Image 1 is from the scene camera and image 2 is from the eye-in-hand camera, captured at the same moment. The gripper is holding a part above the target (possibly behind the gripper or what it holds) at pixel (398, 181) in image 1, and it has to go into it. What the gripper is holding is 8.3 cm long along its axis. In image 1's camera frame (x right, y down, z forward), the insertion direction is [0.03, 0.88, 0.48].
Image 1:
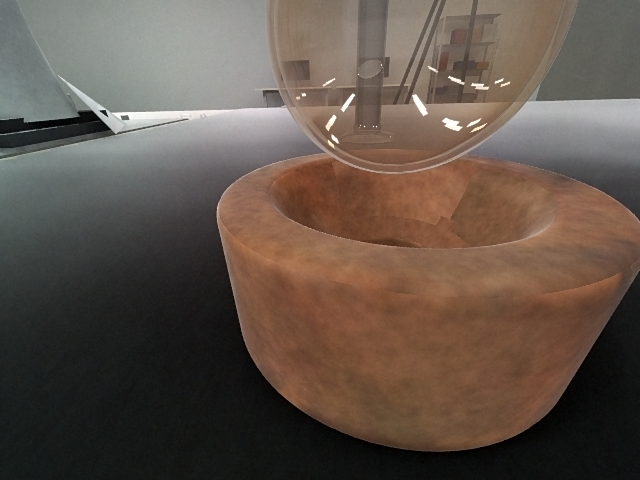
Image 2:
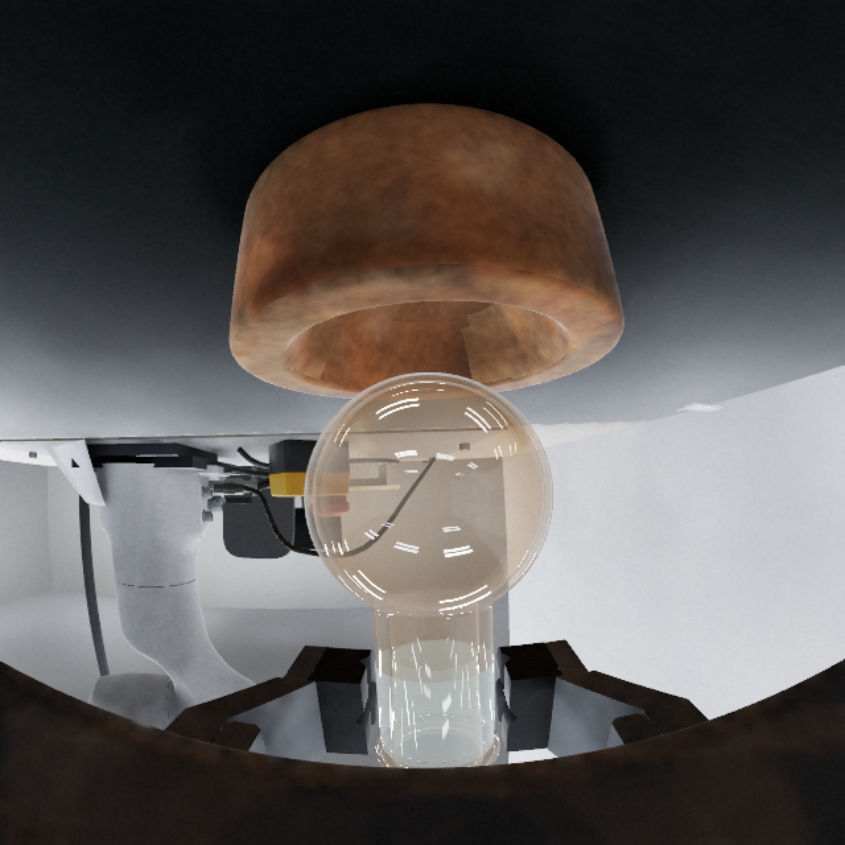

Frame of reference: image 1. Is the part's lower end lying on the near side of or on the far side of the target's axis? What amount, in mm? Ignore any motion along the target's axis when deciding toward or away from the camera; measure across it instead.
0.1 mm to the far side

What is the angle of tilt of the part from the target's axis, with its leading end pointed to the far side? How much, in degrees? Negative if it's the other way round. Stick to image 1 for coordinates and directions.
-1

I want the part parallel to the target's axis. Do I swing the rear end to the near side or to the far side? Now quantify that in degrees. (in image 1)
1 deg to the near side

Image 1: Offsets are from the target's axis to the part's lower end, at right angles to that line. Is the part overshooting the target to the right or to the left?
left

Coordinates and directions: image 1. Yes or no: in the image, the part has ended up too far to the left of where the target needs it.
Yes

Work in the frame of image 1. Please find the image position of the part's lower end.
(387, 170)

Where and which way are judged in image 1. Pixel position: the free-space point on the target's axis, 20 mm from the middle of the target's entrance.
(409, 78)

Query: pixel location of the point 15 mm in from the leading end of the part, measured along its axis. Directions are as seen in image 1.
(395, 93)

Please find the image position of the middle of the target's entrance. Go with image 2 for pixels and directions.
(428, 362)

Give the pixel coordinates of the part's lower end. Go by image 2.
(424, 377)

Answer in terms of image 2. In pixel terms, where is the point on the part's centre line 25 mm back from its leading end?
(428, 500)

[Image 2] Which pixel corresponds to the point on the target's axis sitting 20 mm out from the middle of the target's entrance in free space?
(433, 461)

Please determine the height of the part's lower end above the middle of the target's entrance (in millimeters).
2.5

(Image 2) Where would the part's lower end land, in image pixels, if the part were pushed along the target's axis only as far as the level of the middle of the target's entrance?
(423, 365)

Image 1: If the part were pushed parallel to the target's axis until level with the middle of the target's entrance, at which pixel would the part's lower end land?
(386, 181)

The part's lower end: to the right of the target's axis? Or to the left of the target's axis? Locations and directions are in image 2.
left

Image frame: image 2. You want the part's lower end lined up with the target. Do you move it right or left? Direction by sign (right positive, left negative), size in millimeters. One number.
1.0

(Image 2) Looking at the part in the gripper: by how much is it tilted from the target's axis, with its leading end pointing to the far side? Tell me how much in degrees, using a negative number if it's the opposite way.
1
